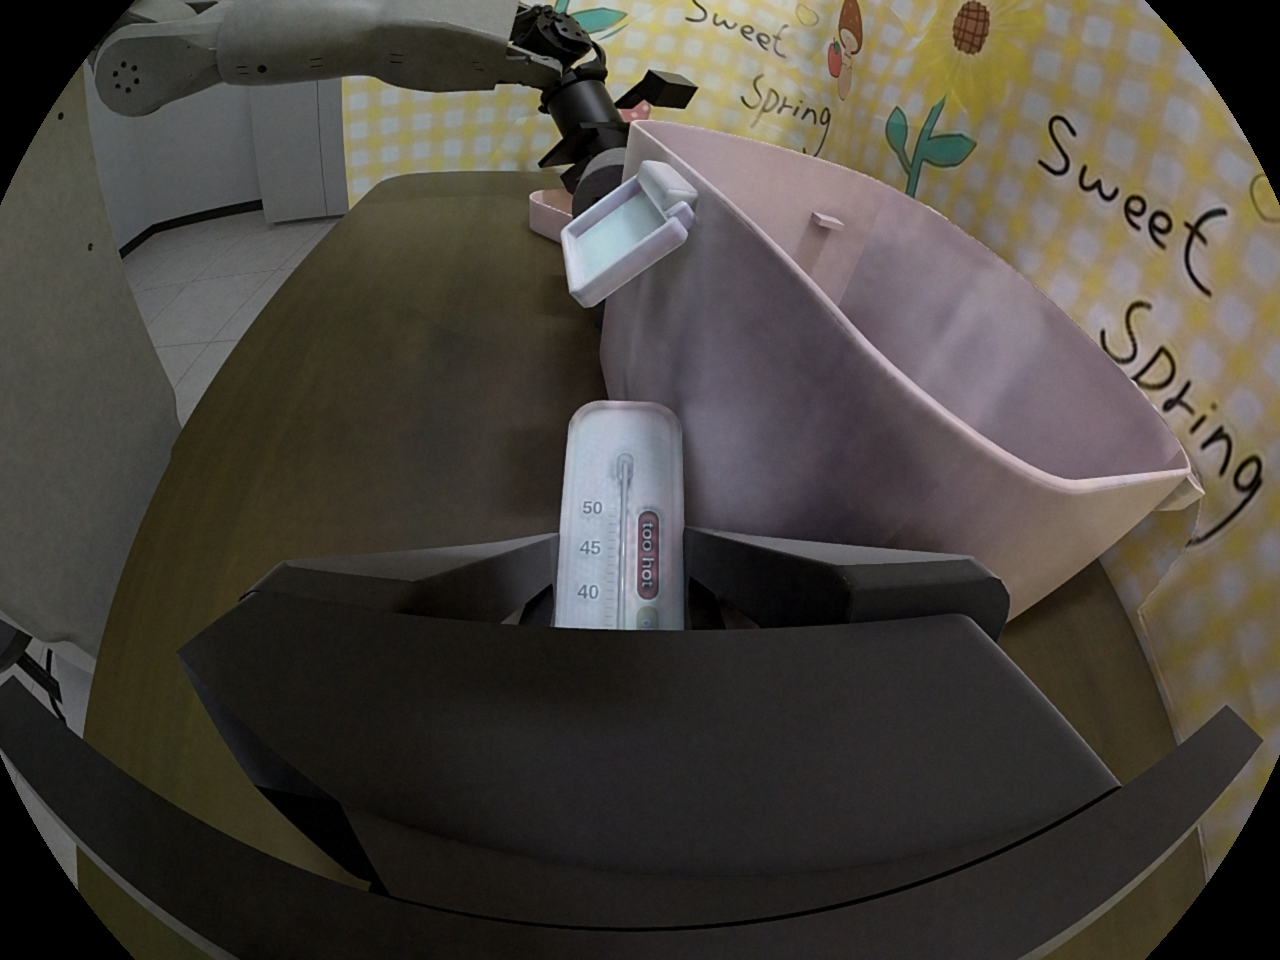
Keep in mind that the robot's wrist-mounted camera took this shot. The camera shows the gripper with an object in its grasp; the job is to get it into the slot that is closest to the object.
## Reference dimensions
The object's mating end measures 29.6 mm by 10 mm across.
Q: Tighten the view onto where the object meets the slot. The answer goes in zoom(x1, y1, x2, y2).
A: zoom(240, 100, 860, 720)
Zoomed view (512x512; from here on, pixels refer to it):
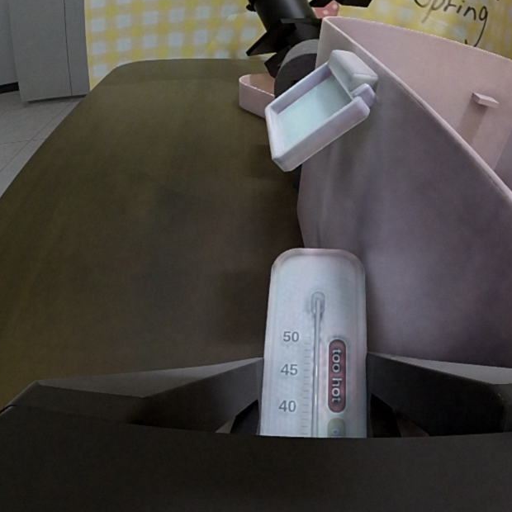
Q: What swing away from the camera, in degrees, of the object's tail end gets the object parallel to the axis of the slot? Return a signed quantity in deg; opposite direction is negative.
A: -16
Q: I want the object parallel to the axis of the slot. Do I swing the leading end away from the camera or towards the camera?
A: Away
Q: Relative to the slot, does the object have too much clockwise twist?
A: No.
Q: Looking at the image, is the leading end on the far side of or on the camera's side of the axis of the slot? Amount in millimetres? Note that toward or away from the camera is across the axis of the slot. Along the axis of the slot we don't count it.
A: 8.5 mm to the far side
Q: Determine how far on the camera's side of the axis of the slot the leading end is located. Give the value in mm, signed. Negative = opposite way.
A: -8.5
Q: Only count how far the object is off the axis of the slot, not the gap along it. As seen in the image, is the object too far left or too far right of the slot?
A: Too far right
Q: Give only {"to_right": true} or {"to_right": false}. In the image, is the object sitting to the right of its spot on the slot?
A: {"to_right": true}
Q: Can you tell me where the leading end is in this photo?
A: (318, 255)
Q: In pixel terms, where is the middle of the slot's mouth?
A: (313, 90)
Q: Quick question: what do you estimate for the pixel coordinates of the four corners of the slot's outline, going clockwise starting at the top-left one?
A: (291, 79), (338, 85), (336, 101), (289, 95)
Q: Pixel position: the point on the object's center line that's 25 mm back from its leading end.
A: (316, 324)
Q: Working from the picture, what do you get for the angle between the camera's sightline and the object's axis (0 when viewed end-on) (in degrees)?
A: 57
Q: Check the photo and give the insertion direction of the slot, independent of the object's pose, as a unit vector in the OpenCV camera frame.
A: [-0.01, -0.76, 0.65]
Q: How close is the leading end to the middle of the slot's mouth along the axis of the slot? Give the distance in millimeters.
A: 155.1 mm
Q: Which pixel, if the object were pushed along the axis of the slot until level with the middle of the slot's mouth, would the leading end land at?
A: (322, 102)
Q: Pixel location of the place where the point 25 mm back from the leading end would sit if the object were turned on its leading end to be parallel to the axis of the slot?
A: (317, 311)
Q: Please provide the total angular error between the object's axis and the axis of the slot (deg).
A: 16
